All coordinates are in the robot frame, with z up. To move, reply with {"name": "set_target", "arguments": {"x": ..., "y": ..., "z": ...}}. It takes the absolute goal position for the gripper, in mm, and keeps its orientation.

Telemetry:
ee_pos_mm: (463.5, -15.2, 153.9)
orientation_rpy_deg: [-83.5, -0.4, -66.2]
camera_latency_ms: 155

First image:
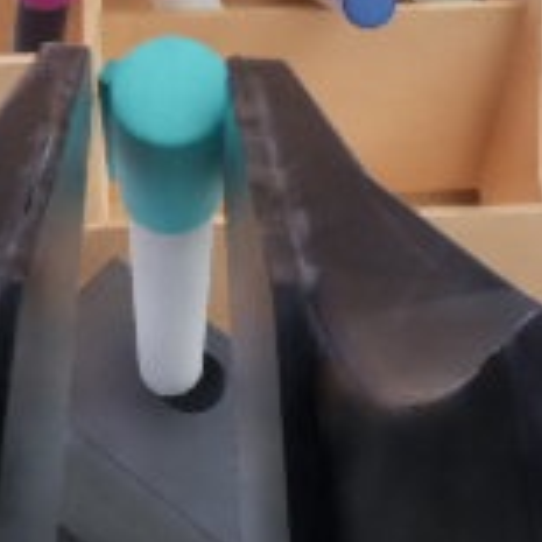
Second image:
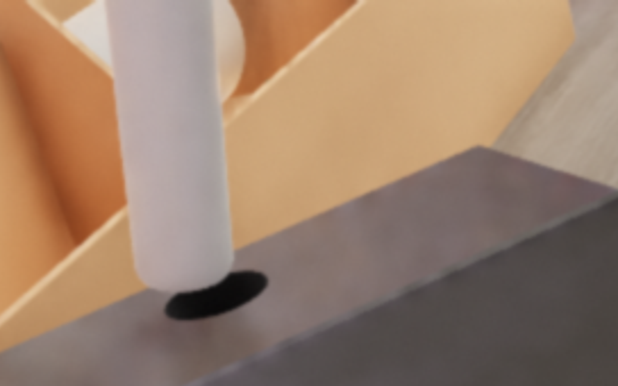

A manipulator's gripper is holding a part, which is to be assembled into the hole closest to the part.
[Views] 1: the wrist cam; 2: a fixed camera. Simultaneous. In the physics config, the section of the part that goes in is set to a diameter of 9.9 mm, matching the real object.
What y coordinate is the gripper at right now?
-15.2 mm

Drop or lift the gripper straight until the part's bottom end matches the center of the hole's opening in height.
{"name": "set_target", "arguments": {"x": 463.5, "y": -15.2, "z": 149.7}}
